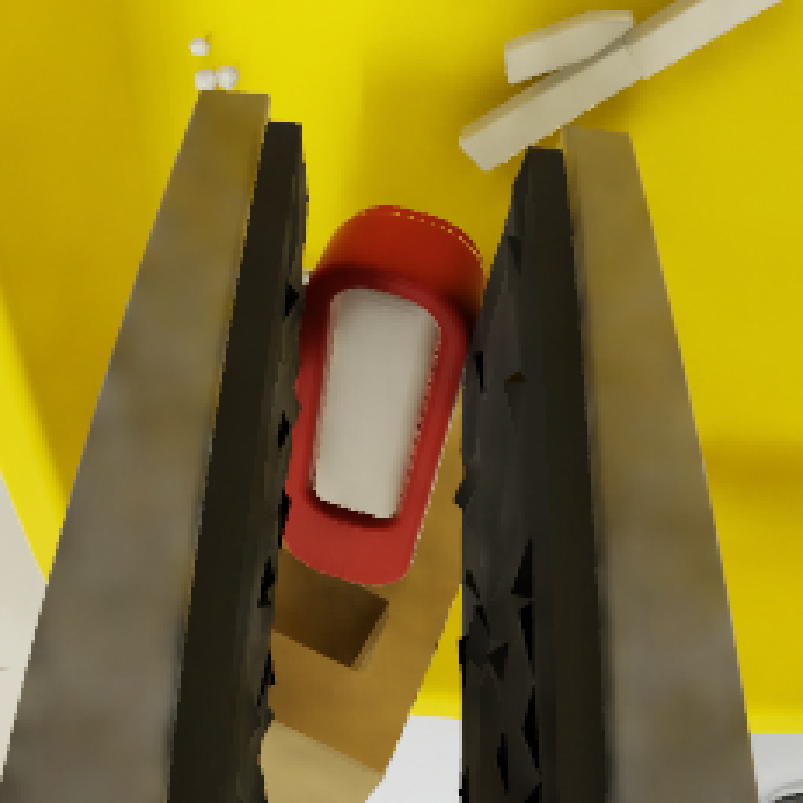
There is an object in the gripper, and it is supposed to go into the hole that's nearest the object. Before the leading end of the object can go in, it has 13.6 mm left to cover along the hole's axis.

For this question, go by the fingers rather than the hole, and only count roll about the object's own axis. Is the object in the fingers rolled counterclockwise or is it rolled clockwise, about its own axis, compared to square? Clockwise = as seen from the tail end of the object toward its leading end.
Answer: Clockwise
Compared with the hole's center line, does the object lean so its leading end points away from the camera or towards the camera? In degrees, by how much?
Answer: 8 degrees away
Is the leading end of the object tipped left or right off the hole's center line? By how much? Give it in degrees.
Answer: 9 degrees right
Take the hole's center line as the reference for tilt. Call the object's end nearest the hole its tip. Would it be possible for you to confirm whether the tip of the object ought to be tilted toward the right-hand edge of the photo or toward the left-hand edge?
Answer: It ought to be tilted toward the left-hand edge.
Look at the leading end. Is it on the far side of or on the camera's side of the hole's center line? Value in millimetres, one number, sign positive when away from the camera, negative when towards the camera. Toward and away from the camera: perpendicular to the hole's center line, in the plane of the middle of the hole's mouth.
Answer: -2
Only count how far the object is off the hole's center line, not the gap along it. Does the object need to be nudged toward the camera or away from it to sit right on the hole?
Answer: Away from it
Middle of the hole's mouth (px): (315,607)
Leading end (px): (349,548)
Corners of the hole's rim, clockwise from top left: (272,542), (394,604), (362,675), (232,609)
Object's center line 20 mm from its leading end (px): (374,416)
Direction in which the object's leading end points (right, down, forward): [-0.16, 0.65, 0.74]
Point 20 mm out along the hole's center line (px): (372,491)
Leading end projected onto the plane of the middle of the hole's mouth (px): (313,622)
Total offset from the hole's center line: 2 mm
